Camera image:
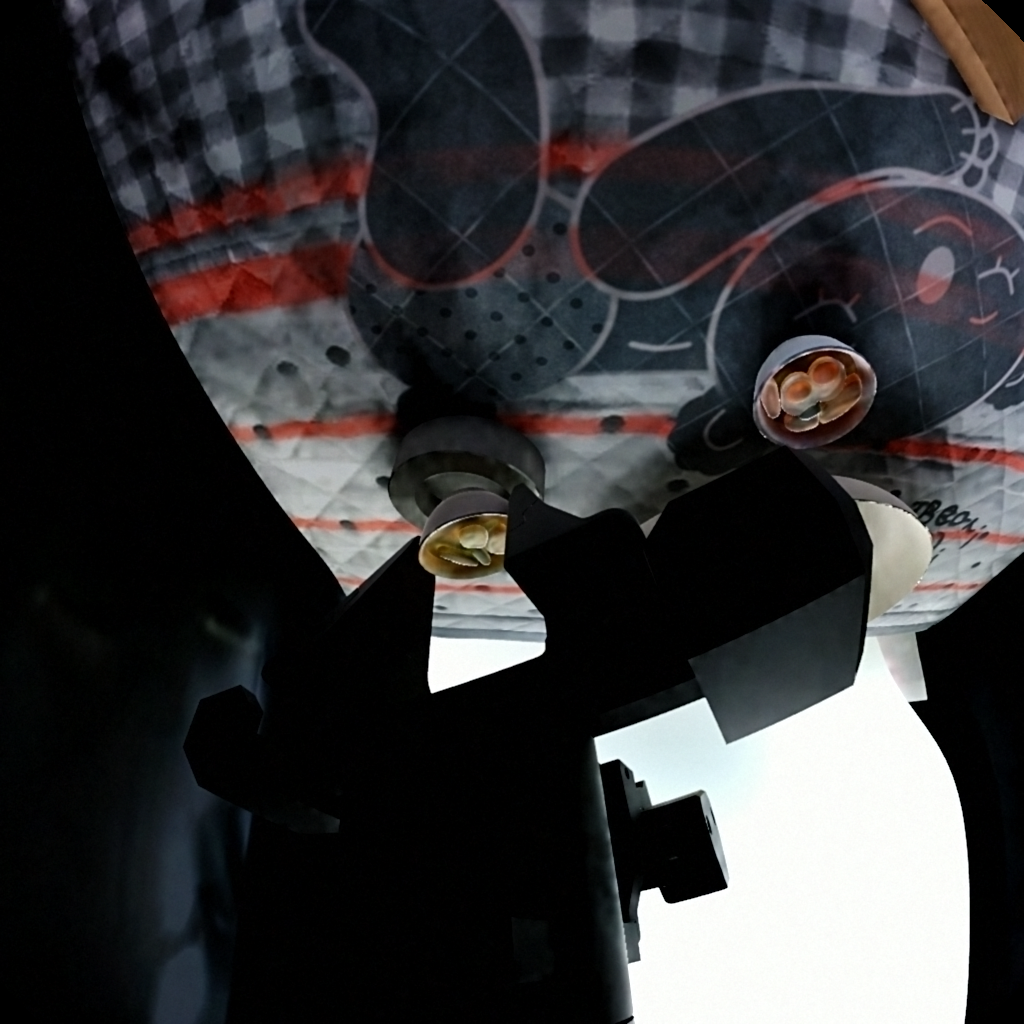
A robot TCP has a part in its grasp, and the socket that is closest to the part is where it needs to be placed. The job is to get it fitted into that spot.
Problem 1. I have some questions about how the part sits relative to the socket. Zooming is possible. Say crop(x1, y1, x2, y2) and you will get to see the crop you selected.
crop(390, 410, 580, 600)
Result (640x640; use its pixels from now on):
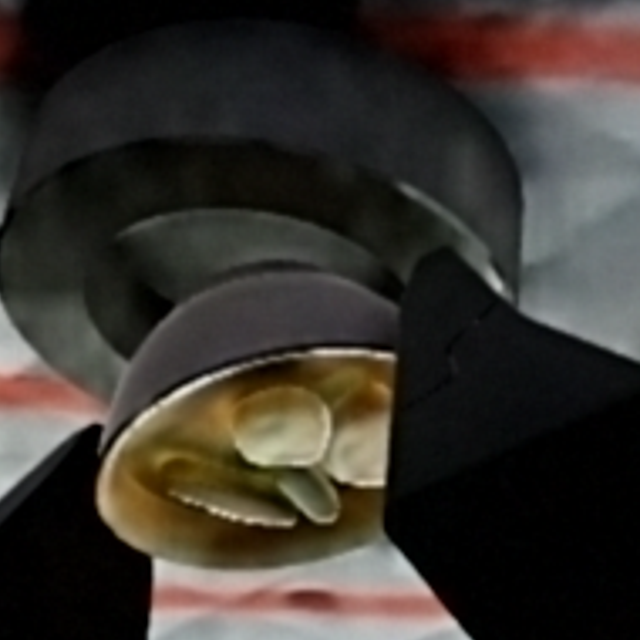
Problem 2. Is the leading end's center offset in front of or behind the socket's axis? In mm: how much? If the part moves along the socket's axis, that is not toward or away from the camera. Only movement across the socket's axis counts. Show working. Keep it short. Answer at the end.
Leading end at (259, 321), socket at (250, 317)
Gap along the axis ≈ 4.6 mm
Pushed straight in, it lands at (265, 289)
Its miss has a component of 30.9 px toward the viewer
Scale that way ≈ 4.99 px/mm
Offset = 30.9 / 4.99 = 6.2 mm
=> In front, 6.2 mm
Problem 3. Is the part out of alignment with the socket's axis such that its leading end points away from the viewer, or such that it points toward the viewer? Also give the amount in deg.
Away, 5 degrees
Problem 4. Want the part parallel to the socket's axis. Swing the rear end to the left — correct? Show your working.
Leading end at (259, 321)
20 mm back along its center line: (292, 469)
If it were straight, that would be at (233, 474)
The difference has a component of 56.4 px to the right
At about 9.46 px/mm, that's 56.4 / 9.46 = 6.0 mm
Its rear end leans asin(6.0 / 20) = 17° that way, so its leading end points to the left
=> Yes
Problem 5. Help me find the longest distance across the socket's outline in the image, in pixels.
341 px
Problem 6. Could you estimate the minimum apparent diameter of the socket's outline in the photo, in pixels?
196 px
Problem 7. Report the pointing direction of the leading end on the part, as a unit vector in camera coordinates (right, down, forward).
[-0.22, -0.79, 0.58]
